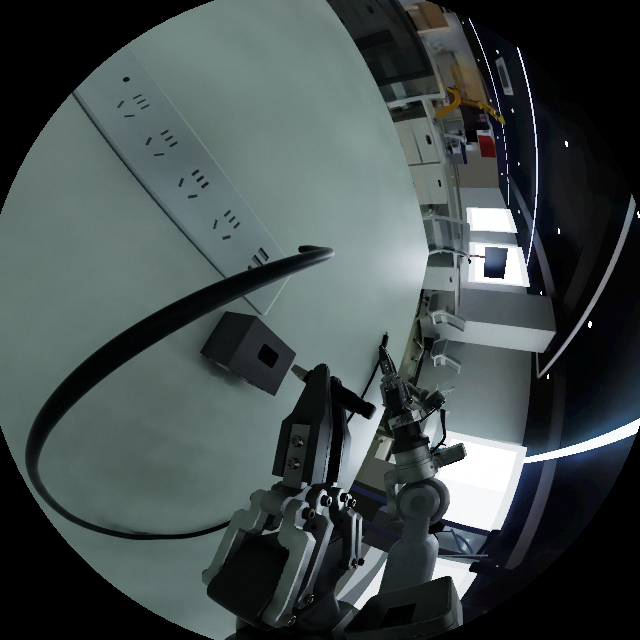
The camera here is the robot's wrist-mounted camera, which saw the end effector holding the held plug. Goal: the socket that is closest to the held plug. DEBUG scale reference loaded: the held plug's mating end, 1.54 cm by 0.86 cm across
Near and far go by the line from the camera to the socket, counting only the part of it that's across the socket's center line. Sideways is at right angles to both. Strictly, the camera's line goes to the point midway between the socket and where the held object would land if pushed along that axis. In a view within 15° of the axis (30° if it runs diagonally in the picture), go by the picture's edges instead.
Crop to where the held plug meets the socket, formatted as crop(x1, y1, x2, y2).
crop(220, 270, 390, 440)
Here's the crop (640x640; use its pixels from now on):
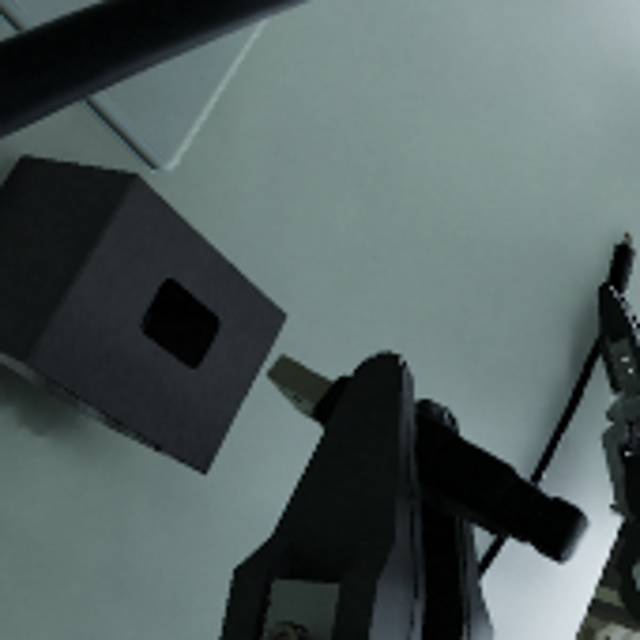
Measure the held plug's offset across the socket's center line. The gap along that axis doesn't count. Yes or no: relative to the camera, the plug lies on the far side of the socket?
No
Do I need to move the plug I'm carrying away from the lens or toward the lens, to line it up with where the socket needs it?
I need to move it away from the lens.
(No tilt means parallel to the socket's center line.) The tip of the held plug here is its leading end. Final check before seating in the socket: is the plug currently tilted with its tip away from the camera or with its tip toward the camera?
It is tilted with its tip 2° away from the camera.
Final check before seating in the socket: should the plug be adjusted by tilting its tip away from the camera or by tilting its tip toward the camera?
It should be adjusted by tilting its tip 2° toward the camera.
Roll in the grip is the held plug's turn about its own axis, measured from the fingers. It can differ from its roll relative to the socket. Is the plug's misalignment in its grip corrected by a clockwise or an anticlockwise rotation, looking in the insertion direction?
Anticlockwise
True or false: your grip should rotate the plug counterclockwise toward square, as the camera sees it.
True
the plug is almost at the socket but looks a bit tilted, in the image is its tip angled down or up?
its tip is angled up.
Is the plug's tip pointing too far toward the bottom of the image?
No
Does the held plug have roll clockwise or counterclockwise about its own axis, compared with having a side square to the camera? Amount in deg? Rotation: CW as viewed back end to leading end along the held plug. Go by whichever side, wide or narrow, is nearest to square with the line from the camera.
13 deg clockwise
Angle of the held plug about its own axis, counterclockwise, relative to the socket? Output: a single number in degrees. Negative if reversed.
-7
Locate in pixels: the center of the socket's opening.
x=182, y=324
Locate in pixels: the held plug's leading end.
x=290, y=383
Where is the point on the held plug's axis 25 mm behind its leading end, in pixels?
x=405, y=448
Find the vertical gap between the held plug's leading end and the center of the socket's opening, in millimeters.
31.0
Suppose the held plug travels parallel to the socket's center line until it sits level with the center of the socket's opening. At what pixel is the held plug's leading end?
x=165, y=340
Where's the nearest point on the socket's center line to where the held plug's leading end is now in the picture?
x=306, y=364
